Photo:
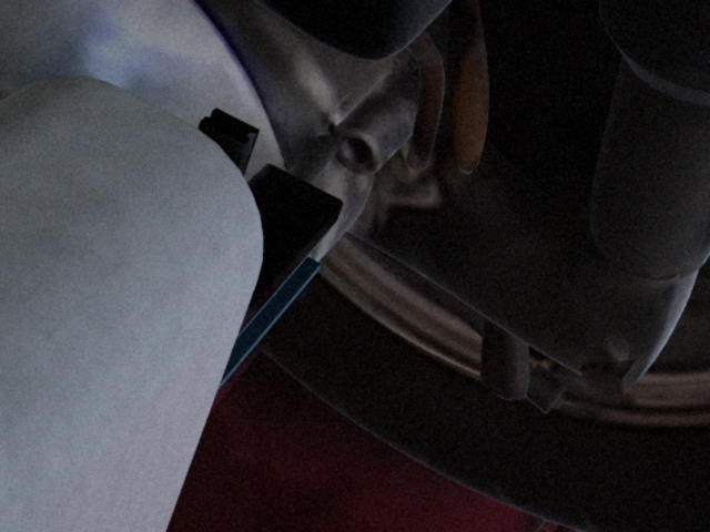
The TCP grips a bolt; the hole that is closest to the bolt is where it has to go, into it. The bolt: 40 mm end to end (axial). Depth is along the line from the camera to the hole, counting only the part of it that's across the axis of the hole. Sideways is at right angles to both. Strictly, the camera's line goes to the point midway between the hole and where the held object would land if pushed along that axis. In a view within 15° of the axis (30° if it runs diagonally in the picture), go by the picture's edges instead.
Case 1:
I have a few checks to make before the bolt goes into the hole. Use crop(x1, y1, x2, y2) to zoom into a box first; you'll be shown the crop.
crop(260, 60, 400, 200)
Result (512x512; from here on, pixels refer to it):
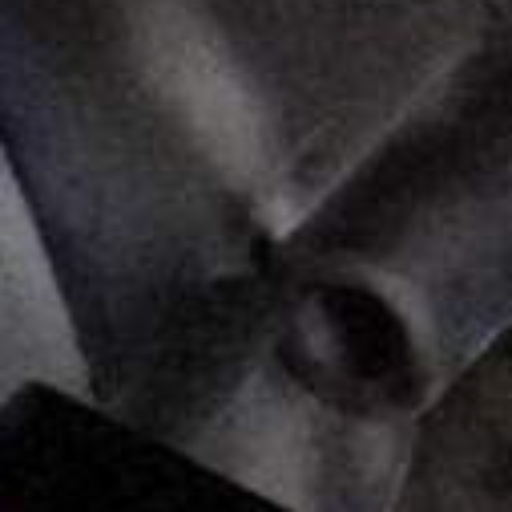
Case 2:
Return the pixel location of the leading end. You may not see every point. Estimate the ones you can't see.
(244, 310)
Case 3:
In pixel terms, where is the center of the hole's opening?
(343, 335)
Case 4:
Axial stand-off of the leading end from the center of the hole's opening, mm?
3.1 mm
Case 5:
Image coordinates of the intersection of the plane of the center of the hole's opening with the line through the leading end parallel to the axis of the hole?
(270, 284)
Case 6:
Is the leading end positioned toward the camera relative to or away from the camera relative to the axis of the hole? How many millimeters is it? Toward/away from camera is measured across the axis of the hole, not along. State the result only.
1.8 mm away
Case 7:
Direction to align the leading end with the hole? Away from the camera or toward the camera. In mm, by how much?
1.8 mm toward
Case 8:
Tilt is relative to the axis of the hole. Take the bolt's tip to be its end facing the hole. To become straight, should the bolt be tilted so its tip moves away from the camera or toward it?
It should be tilted so its tip moves toward the camera.
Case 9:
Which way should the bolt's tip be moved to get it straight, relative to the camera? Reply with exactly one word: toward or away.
toward
